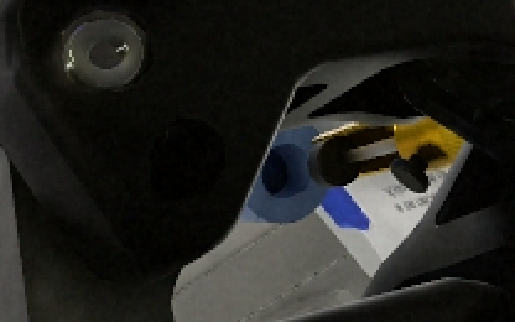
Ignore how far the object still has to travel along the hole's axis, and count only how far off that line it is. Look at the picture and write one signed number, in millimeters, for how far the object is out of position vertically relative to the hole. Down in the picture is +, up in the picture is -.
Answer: -1.4 mm
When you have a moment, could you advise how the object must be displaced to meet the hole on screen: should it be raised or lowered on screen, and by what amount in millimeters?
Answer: Lowered, 1.4 mm
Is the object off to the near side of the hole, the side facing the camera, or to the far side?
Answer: far
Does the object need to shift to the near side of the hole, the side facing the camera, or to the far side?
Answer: near
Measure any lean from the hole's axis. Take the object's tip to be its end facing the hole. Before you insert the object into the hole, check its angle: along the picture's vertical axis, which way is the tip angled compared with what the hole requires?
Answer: Down
